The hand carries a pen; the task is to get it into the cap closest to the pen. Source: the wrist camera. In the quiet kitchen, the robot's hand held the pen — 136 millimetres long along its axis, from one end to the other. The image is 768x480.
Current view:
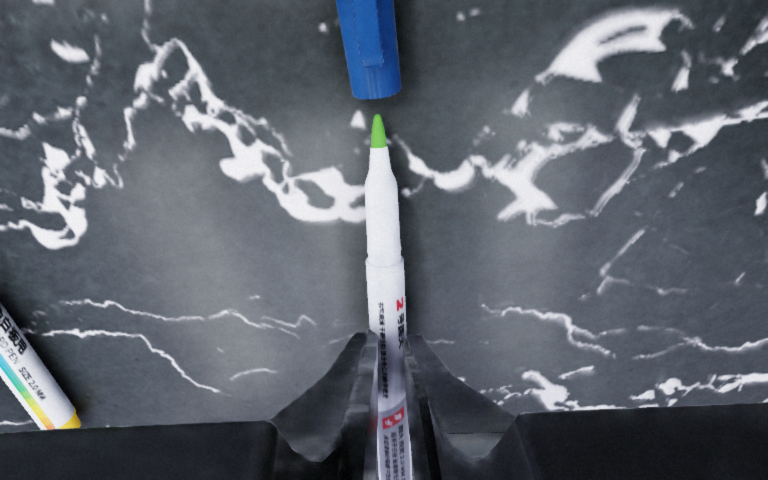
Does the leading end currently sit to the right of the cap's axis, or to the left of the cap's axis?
left
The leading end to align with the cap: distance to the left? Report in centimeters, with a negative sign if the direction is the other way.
-0.06
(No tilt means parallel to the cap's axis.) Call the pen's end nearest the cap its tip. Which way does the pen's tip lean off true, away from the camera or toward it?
Away
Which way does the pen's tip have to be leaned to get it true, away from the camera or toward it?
Toward
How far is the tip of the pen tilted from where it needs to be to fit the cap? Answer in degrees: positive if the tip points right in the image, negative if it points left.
+5°
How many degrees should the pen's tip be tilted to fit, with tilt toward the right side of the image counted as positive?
-5°
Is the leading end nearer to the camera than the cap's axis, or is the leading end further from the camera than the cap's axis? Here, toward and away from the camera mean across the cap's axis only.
further
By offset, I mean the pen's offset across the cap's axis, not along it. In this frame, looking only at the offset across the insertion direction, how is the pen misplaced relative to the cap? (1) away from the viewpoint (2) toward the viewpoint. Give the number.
1
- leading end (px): [377, 113]
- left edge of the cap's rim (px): [355, 94]
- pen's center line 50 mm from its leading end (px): [386, 303]
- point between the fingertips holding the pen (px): [388, 325]
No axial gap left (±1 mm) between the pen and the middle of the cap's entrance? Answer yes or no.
no
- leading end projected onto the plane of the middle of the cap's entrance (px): [373, 87]
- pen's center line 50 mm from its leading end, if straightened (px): [400, 283]
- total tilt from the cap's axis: 11°
